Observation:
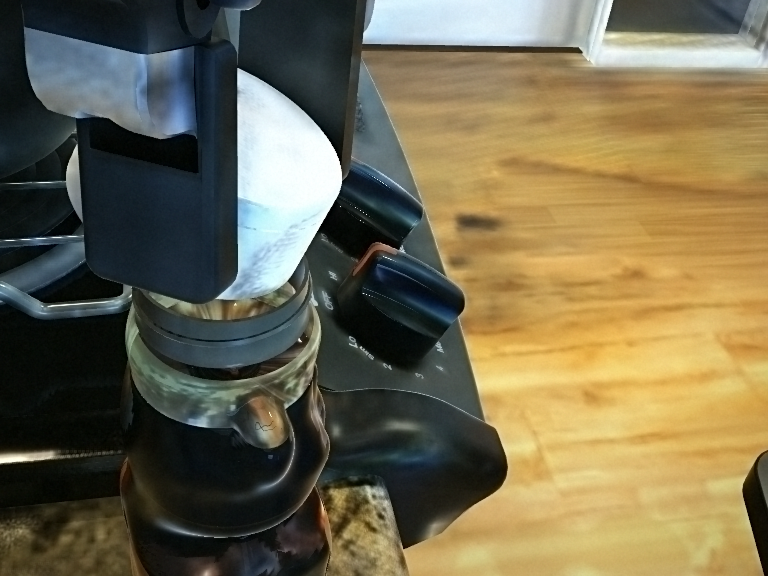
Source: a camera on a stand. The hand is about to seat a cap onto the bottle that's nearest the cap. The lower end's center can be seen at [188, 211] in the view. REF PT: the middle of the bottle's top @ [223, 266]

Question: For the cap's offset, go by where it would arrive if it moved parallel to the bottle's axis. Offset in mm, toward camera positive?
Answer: 10 mm
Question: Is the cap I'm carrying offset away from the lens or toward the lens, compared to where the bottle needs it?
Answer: It's offset toward the lens.
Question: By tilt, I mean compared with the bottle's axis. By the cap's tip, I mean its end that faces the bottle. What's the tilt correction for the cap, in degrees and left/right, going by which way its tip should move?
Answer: 24° right
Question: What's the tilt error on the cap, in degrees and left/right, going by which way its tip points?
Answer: 24° left
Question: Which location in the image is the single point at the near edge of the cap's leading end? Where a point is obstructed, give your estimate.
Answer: [184, 293]
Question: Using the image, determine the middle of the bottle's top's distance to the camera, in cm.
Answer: 17.1 cm
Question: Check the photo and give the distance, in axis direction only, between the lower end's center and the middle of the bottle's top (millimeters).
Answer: 19 mm
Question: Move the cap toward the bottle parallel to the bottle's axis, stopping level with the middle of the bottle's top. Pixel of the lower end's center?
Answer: [192, 299]
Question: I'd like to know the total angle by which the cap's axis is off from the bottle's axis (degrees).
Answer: 24 deg
